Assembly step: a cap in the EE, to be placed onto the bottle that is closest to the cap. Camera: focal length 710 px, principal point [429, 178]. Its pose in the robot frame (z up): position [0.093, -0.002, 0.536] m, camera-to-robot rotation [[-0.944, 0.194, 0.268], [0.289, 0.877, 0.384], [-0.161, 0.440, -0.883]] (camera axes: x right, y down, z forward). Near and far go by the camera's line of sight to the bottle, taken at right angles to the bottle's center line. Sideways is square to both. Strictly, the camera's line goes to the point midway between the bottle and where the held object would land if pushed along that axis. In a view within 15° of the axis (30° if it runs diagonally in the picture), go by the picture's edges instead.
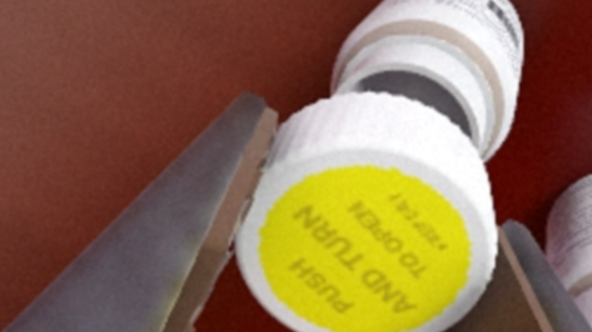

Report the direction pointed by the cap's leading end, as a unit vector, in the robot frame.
[0.14, -0.11, -0.98]

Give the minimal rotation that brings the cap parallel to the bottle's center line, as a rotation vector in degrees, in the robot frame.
[7, 8, 0]

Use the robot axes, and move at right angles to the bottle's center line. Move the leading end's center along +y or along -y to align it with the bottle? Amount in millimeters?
+y, 1.2 mm

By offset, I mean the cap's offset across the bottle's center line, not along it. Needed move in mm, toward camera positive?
-1.9 mm

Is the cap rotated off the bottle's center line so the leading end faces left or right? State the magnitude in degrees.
left, 10 degrees

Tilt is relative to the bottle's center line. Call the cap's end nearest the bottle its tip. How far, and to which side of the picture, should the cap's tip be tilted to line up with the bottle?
10° to the right
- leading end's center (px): [371, 200]
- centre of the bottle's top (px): [400, 139]
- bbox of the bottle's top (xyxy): [324, 61, 479, 208]
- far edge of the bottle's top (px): [370, 200]
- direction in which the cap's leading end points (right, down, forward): [-0.01, -0.51, 0.86]
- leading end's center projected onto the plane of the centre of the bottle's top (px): [406, 131]
